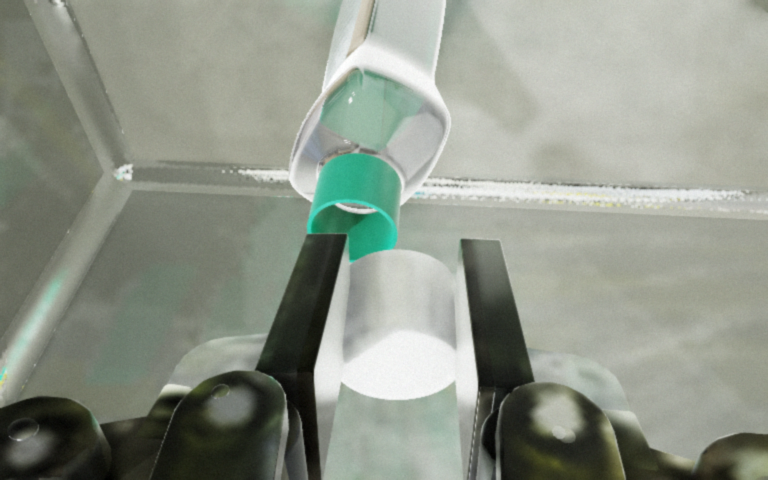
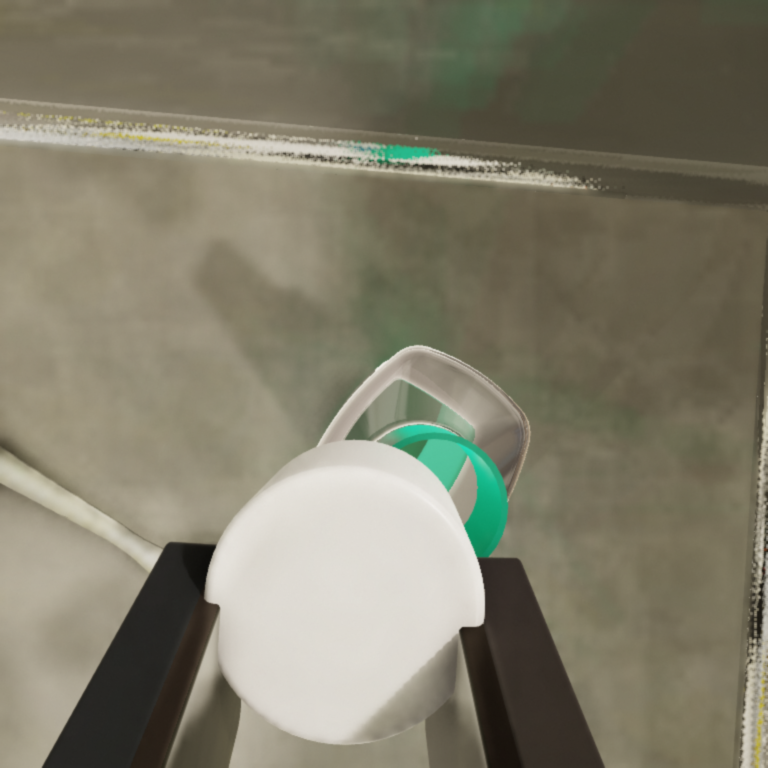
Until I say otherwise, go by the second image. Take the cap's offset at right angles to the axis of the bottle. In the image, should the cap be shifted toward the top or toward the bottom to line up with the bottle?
Toward the top
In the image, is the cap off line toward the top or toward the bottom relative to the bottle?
Toward the bottom
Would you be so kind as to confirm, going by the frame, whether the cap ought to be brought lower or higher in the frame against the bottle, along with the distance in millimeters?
Higher, 1 mm
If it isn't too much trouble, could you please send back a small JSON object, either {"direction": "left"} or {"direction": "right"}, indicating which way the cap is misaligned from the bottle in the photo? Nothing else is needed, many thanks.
{"direction": "left"}
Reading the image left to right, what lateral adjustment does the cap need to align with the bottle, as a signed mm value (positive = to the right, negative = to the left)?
+11 mm
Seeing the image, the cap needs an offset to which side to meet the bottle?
The right
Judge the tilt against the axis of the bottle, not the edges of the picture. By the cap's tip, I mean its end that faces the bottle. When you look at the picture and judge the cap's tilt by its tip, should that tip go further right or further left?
The tip should go further left.
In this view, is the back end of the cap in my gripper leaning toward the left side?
Yes
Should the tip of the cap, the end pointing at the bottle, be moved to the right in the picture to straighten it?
No
